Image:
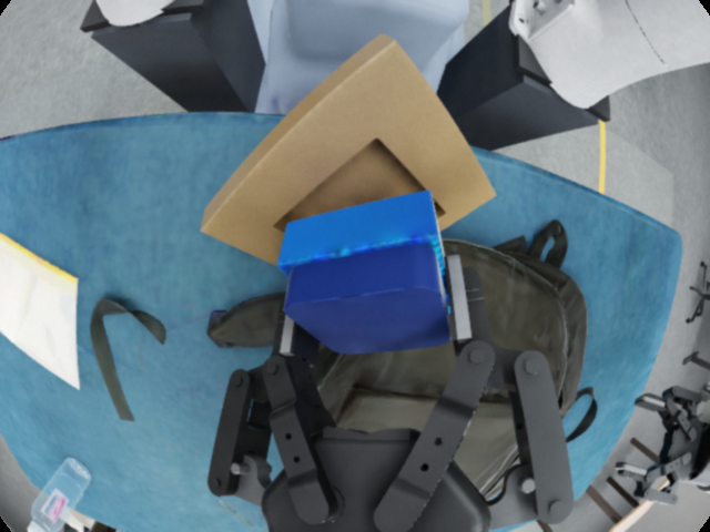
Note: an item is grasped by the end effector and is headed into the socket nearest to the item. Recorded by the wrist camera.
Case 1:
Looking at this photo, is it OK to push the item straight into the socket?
Not yet. Swing the item's back end 14° right, pivoting on its leading end. Roll it 19° counterclockwise, as seen from its back end. Then push it straight in.

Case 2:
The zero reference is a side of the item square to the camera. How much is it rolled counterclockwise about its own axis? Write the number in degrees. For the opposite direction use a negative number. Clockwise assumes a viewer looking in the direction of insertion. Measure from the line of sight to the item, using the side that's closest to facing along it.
18

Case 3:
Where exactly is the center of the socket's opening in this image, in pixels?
[364, 217]

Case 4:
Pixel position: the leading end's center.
[376, 250]

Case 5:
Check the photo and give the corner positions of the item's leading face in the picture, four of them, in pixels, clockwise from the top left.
[286, 221], [430, 188], [448, 274], [341, 290]

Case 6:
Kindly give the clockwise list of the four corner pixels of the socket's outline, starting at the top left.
[272, 226], [376, 137], [446, 213], [356, 271]

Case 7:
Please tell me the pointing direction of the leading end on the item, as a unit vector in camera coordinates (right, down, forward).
[0.05, -0.83, 0.56]

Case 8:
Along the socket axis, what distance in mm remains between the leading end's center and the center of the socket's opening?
22.4 mm

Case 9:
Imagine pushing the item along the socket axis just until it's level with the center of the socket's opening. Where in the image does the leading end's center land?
[366, 218]

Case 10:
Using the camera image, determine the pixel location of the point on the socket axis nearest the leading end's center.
[374, 250]
